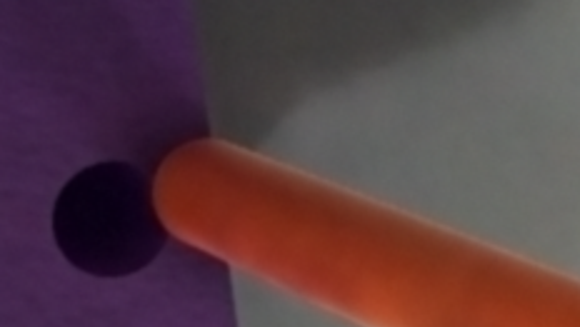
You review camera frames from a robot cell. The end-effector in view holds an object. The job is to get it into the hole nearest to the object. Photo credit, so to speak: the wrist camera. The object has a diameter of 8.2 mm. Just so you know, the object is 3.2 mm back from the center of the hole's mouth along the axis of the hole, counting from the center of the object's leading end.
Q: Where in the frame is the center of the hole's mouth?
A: (112, 219)
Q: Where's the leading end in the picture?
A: (205, 191)
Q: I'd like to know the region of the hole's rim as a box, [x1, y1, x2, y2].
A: [52, 160, 171, 277]
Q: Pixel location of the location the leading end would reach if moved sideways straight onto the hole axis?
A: (128, 226)
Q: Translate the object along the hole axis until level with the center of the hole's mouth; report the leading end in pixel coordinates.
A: (189, 185)
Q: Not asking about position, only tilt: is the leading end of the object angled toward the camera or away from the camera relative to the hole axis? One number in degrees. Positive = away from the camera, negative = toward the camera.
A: 1
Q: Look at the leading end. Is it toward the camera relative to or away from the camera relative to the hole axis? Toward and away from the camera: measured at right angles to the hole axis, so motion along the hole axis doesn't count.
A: away
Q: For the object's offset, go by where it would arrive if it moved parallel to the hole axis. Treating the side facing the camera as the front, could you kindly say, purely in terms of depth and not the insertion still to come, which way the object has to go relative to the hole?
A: Toward the front
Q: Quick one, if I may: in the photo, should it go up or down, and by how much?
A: Down, 4.6 mm
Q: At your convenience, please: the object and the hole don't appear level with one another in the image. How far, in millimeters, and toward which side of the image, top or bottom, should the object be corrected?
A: Toward the bottom, 4.6 mm
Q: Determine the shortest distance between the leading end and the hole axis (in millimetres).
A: 6.4 mm
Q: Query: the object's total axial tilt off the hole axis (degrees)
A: 2°
